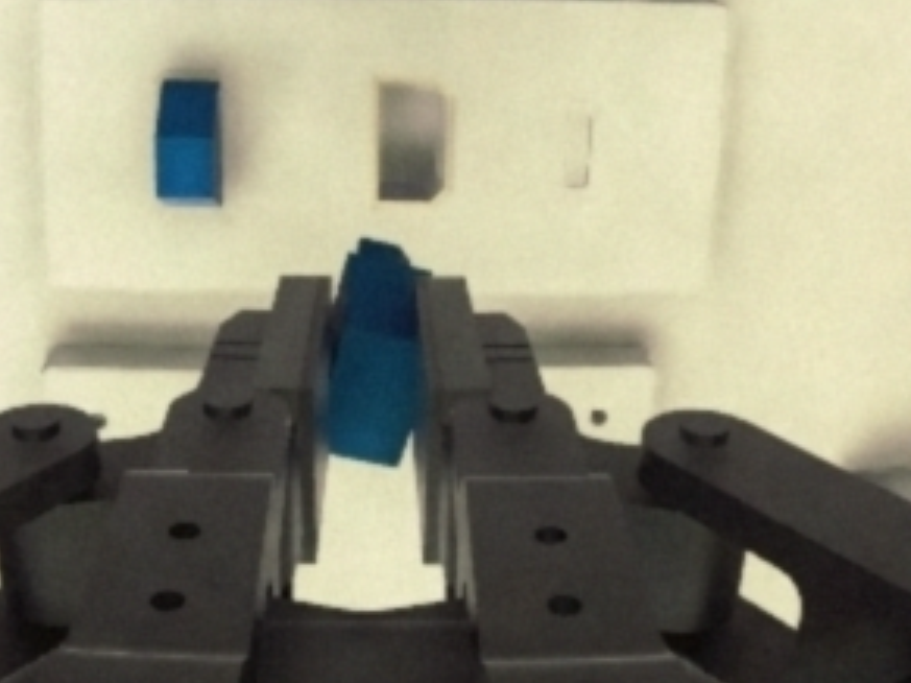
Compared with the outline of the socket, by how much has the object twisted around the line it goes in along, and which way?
Clockwise, 13°.

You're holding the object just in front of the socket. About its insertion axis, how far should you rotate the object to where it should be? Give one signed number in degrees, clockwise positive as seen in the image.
-13°

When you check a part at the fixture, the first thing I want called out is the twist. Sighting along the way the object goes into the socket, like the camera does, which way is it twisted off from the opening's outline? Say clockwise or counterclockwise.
clockwise

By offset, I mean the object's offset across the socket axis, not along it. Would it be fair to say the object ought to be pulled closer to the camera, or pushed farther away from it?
pulled

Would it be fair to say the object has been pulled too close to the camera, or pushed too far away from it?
pushed

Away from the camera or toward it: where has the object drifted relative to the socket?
Away from it

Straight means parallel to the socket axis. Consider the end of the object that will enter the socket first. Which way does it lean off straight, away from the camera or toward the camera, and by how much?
Toward the camera, 12°

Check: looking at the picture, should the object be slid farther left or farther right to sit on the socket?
Farther right

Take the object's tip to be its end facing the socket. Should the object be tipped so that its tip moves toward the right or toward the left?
Its tip should move toward the left.

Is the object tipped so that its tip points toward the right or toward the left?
Its tip points toward the right.

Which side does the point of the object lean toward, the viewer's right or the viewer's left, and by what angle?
The viewer's right, 7°
